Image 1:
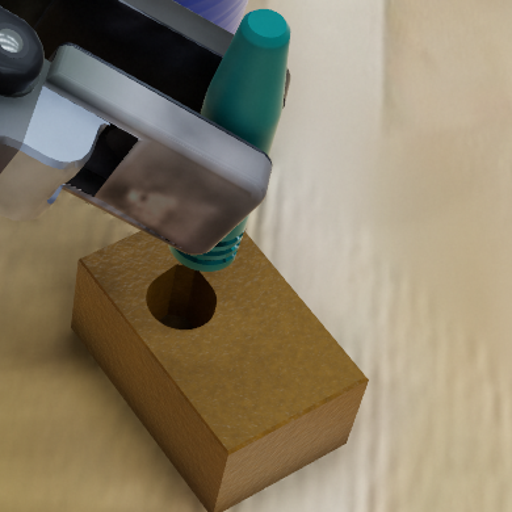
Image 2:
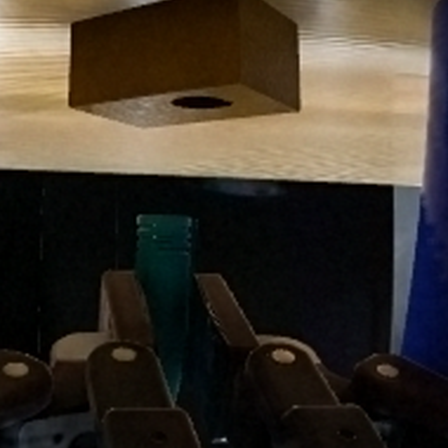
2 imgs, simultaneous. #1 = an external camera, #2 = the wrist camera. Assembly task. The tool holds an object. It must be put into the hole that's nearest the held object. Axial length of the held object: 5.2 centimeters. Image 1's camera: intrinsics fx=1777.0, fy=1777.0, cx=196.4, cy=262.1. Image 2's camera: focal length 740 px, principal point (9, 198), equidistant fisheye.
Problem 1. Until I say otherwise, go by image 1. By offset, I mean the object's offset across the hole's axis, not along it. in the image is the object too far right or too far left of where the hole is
too far right
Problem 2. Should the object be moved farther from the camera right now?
Yes
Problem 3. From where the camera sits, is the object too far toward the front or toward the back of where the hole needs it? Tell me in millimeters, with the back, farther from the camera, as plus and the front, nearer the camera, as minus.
-7 mm
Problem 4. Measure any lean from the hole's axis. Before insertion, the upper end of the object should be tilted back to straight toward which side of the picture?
Left
